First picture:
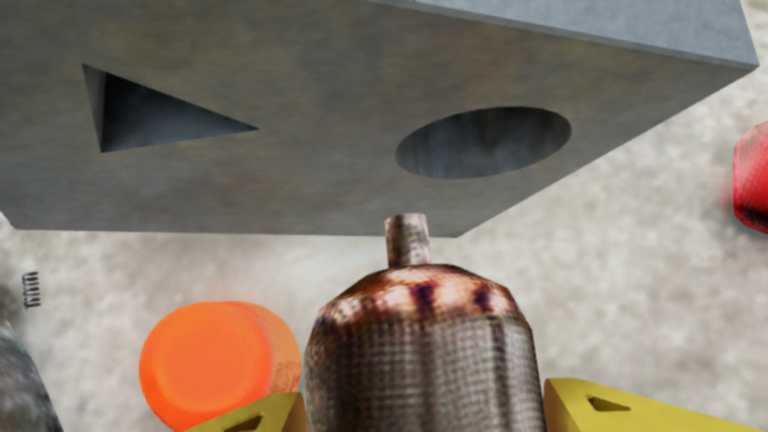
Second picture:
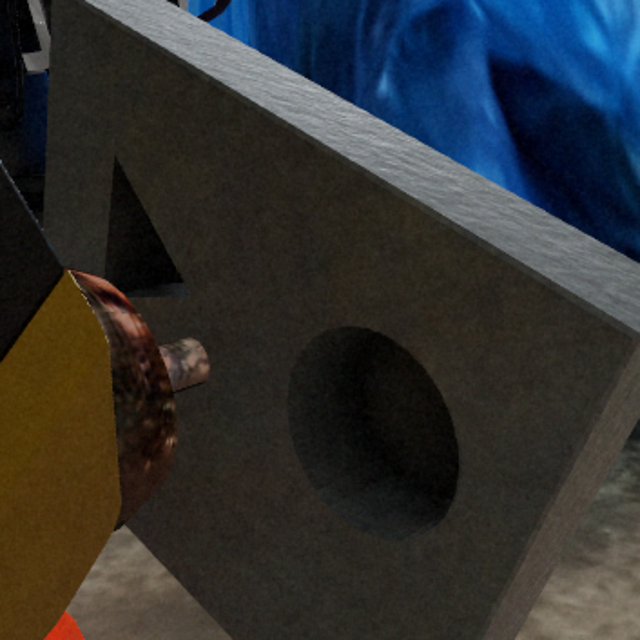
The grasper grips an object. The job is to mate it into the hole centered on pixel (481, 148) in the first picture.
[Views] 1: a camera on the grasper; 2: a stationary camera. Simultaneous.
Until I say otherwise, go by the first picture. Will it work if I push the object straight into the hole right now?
Not yet. Move the object 14.8 mm right and 15.0 mm farther from the camera. Then slide it straight in.
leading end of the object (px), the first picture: (405, 219)
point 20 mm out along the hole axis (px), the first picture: (495, 247)
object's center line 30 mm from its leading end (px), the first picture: (421, 412)
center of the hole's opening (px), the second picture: (366, 436)
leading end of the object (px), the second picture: (194, 361)
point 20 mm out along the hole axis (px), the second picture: (263, 485)
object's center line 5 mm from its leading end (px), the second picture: (163, 370)
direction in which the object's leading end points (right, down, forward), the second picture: [0.62, -0.27, 0.73]
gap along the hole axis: 16.8 mm
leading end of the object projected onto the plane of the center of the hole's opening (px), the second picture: (283, 334)
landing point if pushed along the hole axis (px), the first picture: (396, 125)
